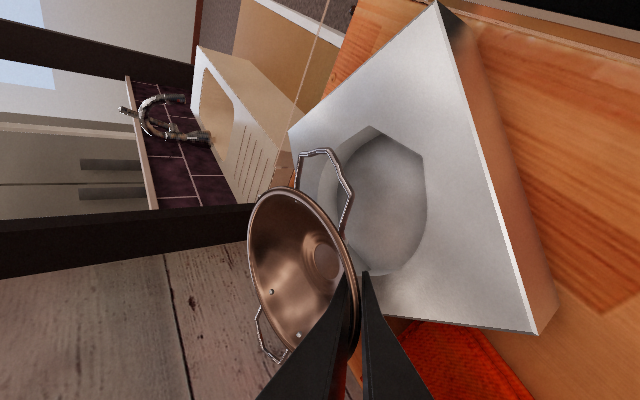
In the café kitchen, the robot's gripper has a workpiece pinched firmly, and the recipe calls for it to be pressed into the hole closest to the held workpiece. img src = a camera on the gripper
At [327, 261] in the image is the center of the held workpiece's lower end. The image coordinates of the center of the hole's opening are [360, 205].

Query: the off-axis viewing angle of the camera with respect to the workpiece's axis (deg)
53

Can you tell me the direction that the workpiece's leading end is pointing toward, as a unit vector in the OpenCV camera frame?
[0.76, -0.15, 0.64]

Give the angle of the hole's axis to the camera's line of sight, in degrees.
43

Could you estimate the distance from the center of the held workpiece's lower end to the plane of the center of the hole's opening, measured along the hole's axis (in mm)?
15.1

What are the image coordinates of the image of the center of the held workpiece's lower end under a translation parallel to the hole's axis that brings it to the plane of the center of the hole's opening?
[344, 256]

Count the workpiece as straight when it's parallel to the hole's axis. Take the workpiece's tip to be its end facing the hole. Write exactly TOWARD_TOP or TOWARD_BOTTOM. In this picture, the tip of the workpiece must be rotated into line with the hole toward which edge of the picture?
TOWARD_BOTTOM

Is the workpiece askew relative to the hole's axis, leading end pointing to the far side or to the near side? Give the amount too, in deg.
1 deg to the far side

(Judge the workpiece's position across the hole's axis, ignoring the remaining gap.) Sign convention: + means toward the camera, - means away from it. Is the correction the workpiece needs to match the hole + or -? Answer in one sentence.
The correction is +.
